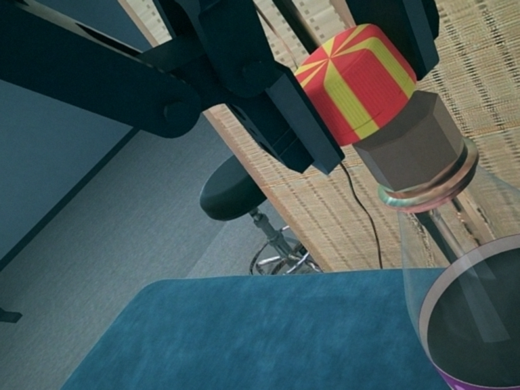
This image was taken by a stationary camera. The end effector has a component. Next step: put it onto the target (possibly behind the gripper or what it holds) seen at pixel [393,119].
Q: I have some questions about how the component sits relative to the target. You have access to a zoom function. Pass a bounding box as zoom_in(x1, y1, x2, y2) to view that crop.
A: zoom_in(230, 30, 430, 230)
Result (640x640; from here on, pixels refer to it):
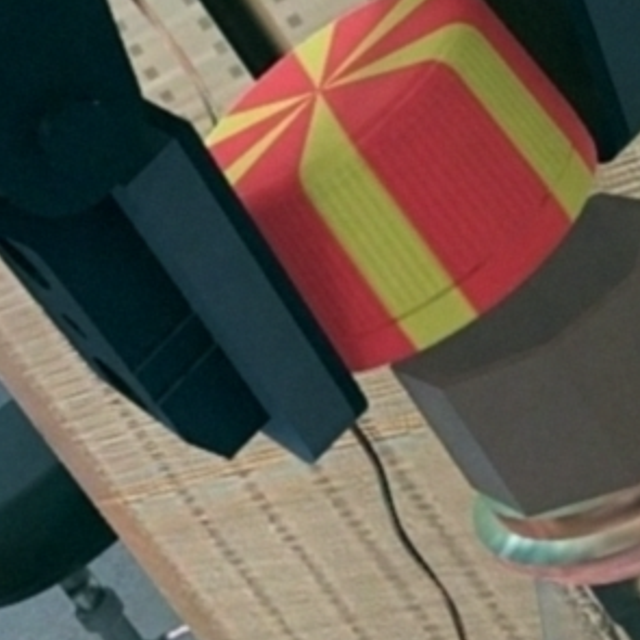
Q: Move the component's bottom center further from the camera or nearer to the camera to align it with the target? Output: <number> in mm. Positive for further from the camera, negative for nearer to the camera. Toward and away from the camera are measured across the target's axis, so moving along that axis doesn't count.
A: -6.2
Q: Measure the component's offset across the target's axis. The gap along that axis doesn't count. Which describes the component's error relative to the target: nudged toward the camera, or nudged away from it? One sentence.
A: It's nudged away from the camera.
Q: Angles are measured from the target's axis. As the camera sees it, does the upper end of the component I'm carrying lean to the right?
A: No
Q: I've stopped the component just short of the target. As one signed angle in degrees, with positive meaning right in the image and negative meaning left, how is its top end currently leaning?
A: -3.0°
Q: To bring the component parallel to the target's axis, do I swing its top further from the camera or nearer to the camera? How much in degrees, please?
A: Further, 3.9°
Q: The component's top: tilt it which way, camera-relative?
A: Away from the camera.
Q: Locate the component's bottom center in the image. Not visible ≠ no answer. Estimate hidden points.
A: (434, 247)
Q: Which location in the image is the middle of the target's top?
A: (524, 287)
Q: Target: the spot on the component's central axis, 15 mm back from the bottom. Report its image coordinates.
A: (338, 118)
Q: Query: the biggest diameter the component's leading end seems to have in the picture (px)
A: 372 px
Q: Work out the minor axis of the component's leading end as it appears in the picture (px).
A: 155 px
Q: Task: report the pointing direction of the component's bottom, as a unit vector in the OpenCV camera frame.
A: [0.62, 0.66, 0.43]
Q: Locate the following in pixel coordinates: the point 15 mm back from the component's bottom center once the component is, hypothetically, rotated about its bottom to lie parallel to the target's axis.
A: (344, 109)
